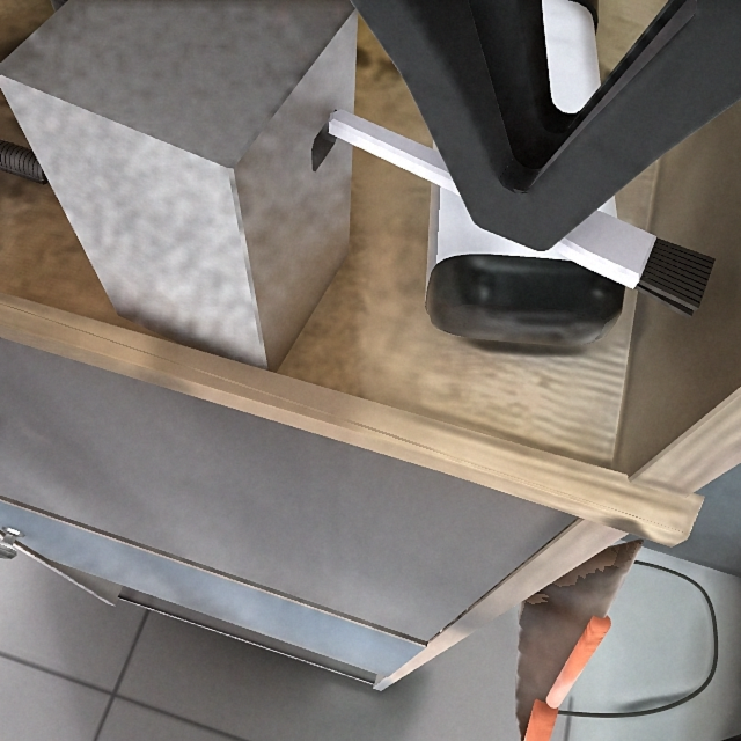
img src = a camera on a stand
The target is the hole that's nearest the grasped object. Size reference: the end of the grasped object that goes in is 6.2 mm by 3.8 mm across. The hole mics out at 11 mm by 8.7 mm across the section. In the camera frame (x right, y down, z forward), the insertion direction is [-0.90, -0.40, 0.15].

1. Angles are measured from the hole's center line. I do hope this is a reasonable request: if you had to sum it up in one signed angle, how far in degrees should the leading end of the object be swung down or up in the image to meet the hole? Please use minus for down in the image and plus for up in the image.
-3°
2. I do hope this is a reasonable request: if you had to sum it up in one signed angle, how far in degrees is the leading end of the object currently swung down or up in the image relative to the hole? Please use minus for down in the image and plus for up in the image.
+3°
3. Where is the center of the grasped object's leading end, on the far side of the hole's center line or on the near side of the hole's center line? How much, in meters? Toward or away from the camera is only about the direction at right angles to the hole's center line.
near side, 0.0017 m
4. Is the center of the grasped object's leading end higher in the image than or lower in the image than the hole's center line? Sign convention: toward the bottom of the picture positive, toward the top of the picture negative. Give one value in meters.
-0.0041
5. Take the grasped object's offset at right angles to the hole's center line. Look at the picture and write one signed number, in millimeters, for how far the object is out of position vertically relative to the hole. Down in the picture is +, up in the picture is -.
-4.1 mm
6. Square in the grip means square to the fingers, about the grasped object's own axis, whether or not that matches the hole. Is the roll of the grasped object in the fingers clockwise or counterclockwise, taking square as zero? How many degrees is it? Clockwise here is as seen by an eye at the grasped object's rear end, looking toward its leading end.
clockwise, 3°
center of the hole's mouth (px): (325, 141)
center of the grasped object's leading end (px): (330, 118)
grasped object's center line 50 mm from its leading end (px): (576, 230)
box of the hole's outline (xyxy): [311, 104, 338, 176]
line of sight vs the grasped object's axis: 71°
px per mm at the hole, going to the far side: 1.7
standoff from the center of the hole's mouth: 0.0001 m
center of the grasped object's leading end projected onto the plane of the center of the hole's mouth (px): (329, 118)
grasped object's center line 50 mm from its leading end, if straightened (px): (583, 217)
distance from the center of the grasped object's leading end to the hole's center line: 0.0044 m
